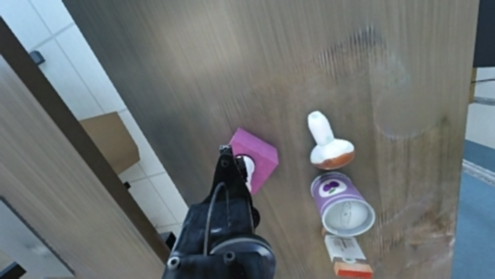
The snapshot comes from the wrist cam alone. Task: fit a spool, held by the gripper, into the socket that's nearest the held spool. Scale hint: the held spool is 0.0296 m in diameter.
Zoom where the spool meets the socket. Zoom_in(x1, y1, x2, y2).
zoom_in(200, 120, 300, 220)
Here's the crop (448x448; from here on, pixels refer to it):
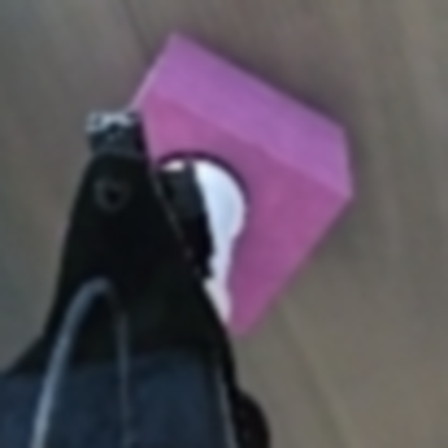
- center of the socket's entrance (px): [192, 200]
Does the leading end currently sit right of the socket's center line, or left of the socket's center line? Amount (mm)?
right, 0.9 mm
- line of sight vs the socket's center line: 32 degrees
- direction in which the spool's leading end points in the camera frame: [0.11, -0.32, 0.94]
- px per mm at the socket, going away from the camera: 2.9
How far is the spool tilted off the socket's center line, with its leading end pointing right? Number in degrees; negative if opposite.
1
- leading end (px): [193, 206]
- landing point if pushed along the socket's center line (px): [195, 201]
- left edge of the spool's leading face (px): [144, 193]
